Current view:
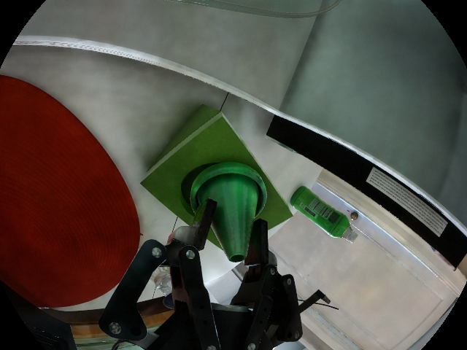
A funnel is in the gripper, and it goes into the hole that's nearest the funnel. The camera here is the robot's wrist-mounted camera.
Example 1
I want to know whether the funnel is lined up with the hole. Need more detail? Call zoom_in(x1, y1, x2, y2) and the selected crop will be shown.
zoom_in(110, 140, 290, 320)
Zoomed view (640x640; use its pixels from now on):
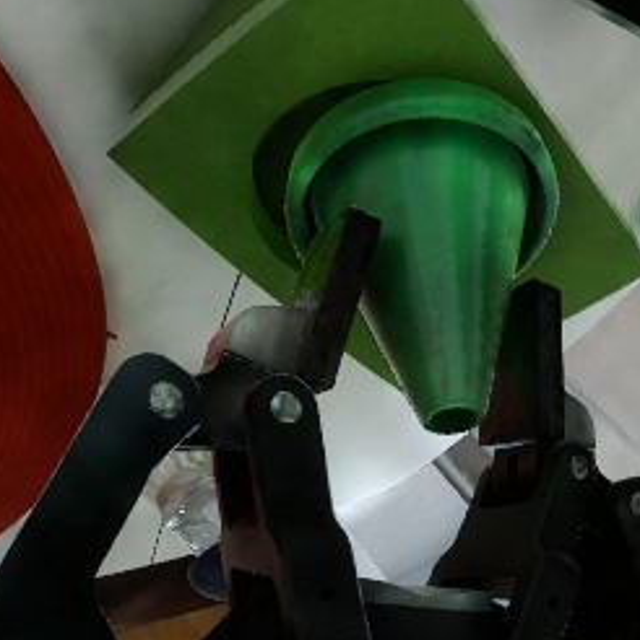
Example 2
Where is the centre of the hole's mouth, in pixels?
(378, 200)
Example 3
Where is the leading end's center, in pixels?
(420, 195)
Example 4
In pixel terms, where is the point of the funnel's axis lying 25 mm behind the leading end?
(430, 260)
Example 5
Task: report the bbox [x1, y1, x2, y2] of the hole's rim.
[245, 80, 510, 293]
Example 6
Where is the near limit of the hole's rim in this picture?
(366, 80)
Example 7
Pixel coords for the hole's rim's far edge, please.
(389, 293)
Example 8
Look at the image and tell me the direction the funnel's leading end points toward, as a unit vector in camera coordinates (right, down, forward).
[-0.11, -0.51, 0.85]
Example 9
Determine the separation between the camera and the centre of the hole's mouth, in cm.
16.7 cm
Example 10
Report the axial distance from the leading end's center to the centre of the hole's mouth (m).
0.0006
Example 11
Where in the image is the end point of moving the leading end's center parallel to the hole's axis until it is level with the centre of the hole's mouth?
(420, 194)
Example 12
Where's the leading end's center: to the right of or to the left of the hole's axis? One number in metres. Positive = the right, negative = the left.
0.0112
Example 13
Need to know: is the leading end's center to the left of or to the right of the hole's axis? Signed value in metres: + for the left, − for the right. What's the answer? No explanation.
-0.0112
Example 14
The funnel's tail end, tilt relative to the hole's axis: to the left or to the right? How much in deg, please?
0 deg
